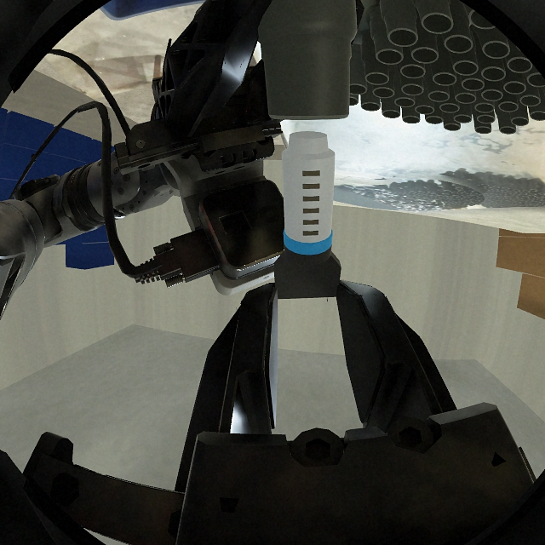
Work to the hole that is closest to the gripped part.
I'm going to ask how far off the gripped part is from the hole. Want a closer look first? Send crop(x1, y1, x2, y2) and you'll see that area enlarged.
crop(150, 100, 400, 350)
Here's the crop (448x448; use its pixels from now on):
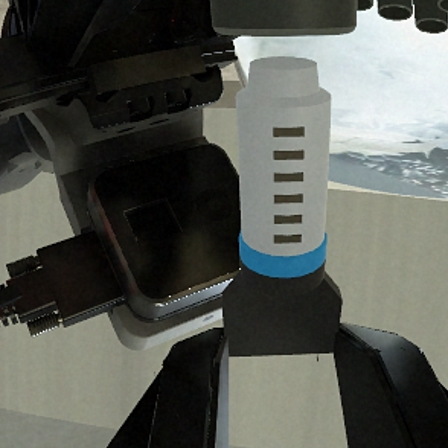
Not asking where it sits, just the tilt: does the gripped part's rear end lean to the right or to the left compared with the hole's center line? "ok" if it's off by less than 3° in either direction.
ok
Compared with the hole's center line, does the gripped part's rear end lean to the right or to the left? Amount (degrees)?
1° left
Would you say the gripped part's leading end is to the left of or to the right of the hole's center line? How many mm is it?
0 mm
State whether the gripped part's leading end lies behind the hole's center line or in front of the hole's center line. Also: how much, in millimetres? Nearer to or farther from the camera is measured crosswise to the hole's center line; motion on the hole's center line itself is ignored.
Hard to tell from this view: probably between 4 mm in front and 7 mm behind. A closer look or another angle would help.
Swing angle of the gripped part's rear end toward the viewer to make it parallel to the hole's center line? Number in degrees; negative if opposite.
+3
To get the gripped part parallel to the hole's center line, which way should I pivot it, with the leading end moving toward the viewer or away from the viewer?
away
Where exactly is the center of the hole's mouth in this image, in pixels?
(284, 29)
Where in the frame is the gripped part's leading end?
(283, 62)
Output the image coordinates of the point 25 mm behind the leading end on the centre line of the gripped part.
(283, 208)
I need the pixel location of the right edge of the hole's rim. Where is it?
(347, 29)
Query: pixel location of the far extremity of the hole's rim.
(284, 24)
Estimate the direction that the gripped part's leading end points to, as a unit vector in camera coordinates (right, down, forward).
[-0.06, -0.77, -0.64]
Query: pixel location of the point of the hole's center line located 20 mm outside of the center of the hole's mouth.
(287, 153)
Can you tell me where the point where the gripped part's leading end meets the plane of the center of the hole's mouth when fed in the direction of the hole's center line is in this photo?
(282, 29)
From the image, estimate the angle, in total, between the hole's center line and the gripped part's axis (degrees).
3
